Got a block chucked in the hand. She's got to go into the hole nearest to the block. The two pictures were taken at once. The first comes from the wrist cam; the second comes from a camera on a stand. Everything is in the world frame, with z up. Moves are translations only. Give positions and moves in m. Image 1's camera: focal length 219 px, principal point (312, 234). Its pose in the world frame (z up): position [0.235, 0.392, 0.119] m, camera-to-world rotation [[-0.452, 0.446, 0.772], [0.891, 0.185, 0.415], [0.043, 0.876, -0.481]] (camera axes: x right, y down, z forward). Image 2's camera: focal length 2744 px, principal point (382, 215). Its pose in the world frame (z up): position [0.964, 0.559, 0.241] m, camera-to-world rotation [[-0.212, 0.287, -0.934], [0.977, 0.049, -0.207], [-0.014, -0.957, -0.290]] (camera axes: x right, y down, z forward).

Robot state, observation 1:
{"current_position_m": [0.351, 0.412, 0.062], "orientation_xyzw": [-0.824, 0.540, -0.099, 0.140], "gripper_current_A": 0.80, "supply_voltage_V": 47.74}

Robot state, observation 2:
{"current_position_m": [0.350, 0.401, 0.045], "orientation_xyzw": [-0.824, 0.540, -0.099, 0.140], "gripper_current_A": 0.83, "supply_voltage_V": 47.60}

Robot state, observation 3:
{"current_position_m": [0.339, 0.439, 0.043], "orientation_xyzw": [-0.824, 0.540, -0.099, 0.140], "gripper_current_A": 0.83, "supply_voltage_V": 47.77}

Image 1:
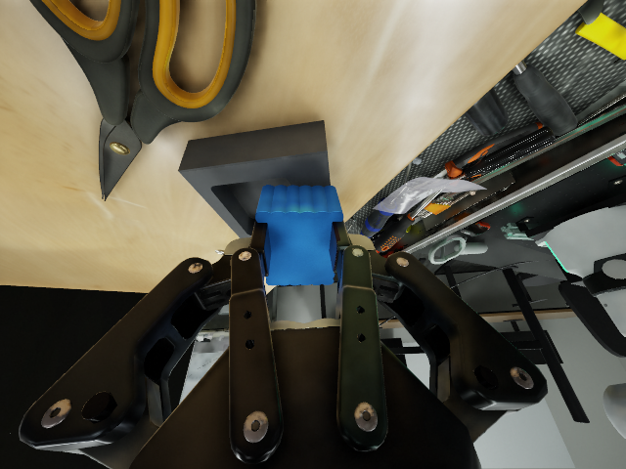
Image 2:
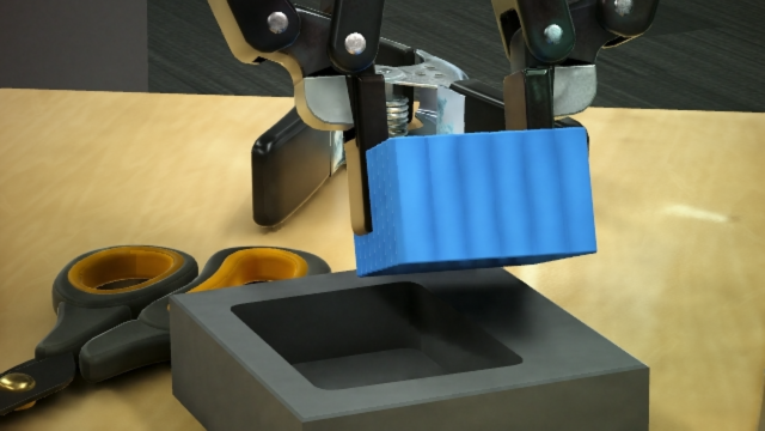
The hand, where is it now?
[0.339, 0.439, 0.043]
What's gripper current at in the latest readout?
0.83 A
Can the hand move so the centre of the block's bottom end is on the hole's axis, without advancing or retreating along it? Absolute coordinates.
[0.353, 0.417, 0.043]
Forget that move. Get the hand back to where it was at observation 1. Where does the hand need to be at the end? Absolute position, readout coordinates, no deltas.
[0.351, 0.412, 0.062]
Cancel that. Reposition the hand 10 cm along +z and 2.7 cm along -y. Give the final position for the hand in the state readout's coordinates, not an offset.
[0.339, 0.412, 0.143]
